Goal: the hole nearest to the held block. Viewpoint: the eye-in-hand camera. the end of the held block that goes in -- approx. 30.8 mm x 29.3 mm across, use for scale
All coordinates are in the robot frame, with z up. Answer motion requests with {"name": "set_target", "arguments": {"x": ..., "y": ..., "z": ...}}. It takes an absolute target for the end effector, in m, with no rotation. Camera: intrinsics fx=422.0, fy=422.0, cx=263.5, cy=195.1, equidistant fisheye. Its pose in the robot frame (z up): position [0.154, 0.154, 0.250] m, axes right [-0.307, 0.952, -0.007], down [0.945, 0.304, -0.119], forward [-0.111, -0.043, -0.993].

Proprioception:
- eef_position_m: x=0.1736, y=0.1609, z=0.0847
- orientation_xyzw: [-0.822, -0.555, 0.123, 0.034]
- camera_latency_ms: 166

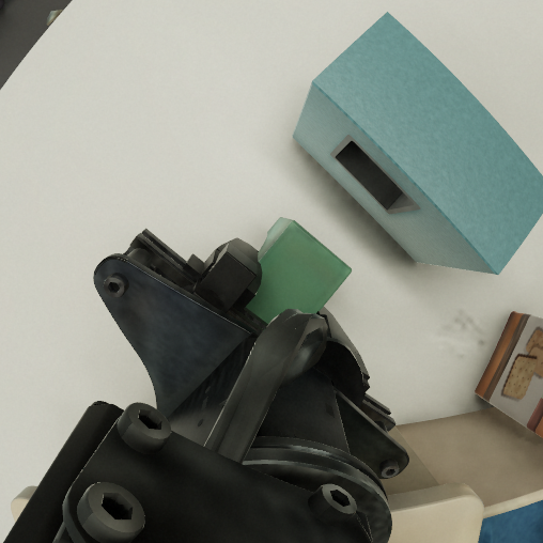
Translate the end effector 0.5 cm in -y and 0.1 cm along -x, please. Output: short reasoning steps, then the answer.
Now at x=0.1736, y=0.1609, z=0.0847
Move by x=-0.0010, y=-0.0050, z=0.0000
x: 0.1736 - 0.0010 = 0.1726
y: 0.1609 - 0.0050 = 0.1559
z: 0.0847 + 0.0000 = 0.0847
=> {"name": "set_target", "arguments": {"x": 0.1726, "y": 0.1559, "z": 0.0847}}

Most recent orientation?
[-0.822, -0.555, 0.123, 0.034]
